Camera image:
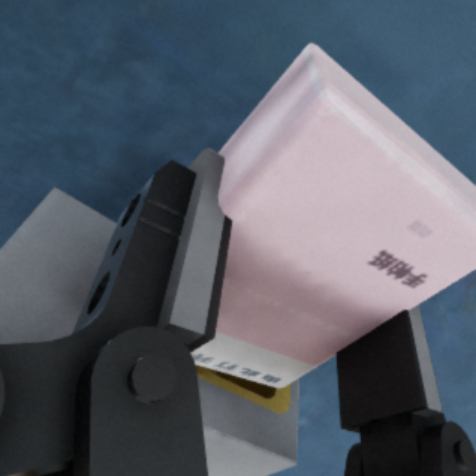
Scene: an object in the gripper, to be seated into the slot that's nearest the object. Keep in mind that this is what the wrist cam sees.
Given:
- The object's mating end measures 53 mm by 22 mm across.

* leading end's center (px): [205, 333]
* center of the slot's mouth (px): [208, 329]
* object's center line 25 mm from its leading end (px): [261, 285]
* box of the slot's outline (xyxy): [106, 253, 280, 402]
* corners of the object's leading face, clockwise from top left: [123, 269], [276, 328], [279, 391], [101, 340]
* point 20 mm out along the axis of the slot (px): [251, 299]
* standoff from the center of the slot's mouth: 6.5 mm
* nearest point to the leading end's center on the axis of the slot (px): [221, 320]
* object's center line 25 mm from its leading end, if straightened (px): [265, 291]
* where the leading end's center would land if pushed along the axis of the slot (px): [191, 342]
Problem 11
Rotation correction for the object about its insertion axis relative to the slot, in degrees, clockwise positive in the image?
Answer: +7
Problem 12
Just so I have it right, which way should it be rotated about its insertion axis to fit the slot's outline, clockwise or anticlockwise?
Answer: Clockwise
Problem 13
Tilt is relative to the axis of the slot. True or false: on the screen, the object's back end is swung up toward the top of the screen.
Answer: True
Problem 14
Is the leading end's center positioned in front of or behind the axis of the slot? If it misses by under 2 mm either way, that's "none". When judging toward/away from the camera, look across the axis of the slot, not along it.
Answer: in front
